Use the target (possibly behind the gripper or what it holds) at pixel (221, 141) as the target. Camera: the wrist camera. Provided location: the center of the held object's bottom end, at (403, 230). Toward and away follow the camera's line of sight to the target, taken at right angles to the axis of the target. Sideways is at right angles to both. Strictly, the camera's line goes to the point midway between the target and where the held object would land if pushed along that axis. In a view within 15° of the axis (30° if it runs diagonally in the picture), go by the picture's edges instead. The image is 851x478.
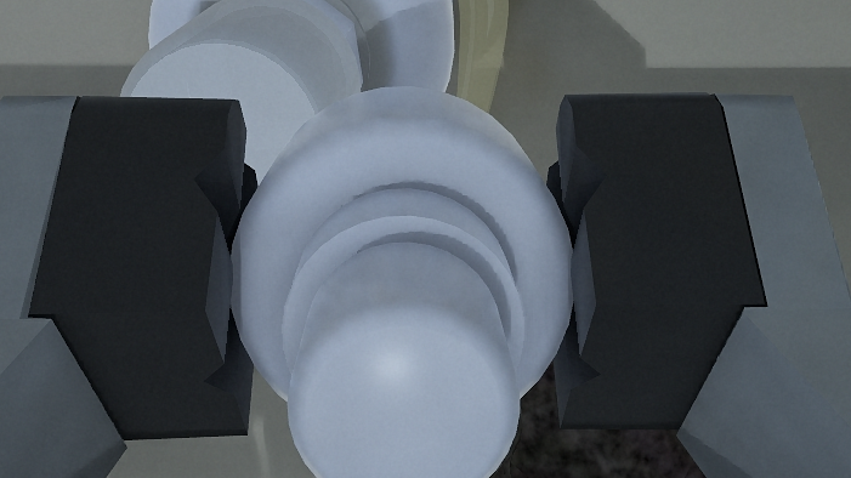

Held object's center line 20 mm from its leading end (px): (403, 315)
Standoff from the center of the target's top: 4 mm
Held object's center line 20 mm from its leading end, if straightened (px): (390, 341)
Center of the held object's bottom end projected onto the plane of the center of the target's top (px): (404, 215)

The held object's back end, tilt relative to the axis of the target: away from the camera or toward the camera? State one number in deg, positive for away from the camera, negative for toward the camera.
-5

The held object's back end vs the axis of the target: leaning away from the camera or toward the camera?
Toward
